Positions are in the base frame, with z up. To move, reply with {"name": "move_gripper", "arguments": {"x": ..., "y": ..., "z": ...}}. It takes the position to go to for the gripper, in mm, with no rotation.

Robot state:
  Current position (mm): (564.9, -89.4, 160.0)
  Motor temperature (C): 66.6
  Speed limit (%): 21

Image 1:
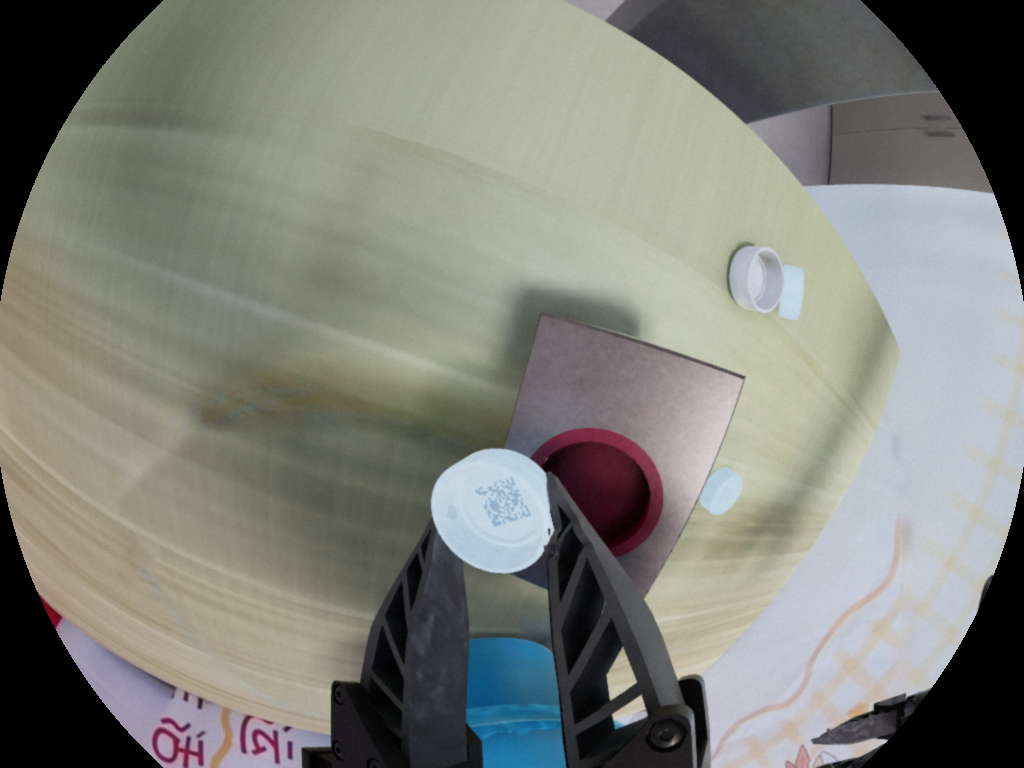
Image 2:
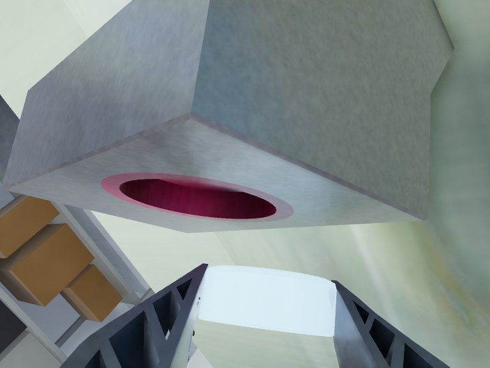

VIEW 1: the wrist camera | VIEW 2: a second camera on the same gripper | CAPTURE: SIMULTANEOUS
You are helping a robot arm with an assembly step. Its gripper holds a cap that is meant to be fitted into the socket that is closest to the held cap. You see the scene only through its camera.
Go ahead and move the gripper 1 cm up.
{"name": "move_gripper", "arguments": {"x": 564.9, "y": -89.4, "z": 170.0}}
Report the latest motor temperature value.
66.6 C
